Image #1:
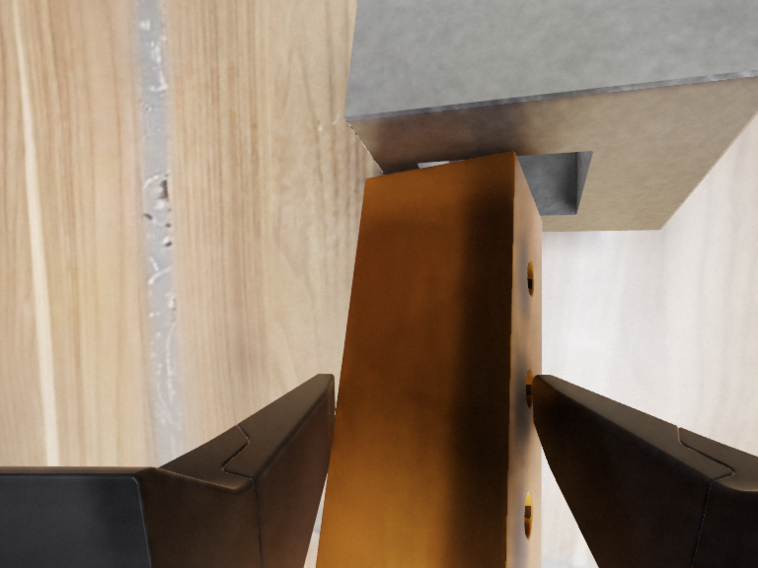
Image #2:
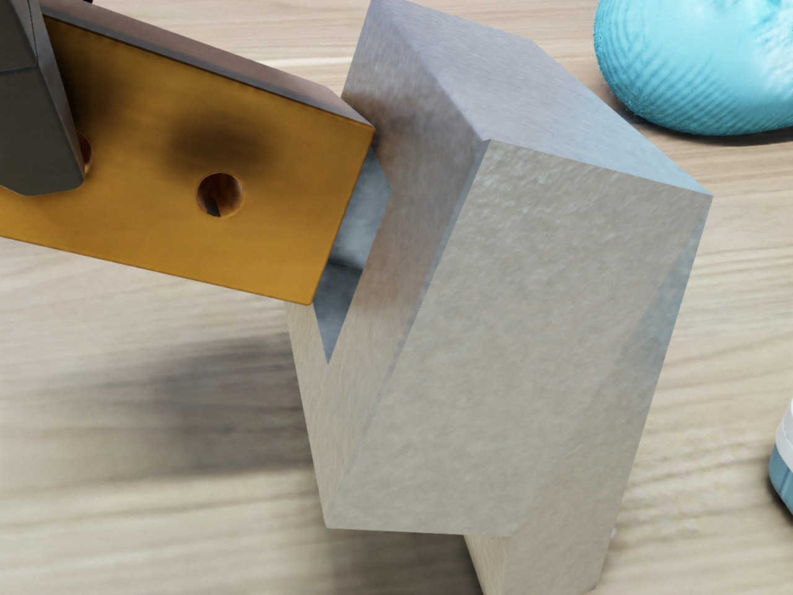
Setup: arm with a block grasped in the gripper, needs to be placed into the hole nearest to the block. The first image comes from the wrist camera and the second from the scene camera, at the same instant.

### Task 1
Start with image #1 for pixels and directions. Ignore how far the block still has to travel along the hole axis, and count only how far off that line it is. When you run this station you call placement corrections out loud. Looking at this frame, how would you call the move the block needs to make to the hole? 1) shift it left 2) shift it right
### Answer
2
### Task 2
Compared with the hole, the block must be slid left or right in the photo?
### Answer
Right
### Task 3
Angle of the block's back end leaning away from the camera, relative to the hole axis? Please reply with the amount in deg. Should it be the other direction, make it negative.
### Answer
-5
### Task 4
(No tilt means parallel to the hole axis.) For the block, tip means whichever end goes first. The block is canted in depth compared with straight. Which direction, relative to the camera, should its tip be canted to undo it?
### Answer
Toward the camera
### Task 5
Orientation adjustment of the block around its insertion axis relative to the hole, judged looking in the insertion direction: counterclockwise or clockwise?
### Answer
clockwise
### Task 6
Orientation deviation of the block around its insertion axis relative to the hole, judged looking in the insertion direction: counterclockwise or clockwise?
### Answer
counterclockwise
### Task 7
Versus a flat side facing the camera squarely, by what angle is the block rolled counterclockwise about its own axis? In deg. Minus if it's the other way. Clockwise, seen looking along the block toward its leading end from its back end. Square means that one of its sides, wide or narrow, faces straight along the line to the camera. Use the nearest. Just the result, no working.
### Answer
+20
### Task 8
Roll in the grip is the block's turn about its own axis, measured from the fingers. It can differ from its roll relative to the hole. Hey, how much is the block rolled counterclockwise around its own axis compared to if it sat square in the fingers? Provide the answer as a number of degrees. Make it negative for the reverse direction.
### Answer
+28
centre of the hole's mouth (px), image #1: (504, 191)
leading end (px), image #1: (458, 199)
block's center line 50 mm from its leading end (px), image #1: (447, 374)
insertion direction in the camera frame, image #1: [0.09, -0.98, 0.19]
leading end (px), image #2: (321, 190)
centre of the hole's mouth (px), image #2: (340, 230)
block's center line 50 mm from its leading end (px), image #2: (83, 121)
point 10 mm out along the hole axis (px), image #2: (294, 221)
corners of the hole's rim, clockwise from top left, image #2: (351, 104), (392, 190), (327, 365), (302, 258)
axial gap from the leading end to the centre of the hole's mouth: 3 mm
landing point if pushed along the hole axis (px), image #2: (333, 193)
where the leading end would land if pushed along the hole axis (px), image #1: (458, 190)
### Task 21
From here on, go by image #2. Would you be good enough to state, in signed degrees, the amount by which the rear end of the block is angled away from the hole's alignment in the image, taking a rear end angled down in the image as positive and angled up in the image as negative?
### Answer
-4°
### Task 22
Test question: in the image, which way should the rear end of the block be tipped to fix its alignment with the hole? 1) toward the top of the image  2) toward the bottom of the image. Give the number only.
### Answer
2
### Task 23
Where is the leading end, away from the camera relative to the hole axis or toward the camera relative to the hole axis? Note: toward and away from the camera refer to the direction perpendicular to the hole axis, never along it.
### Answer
away
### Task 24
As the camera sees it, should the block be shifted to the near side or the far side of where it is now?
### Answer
the near side
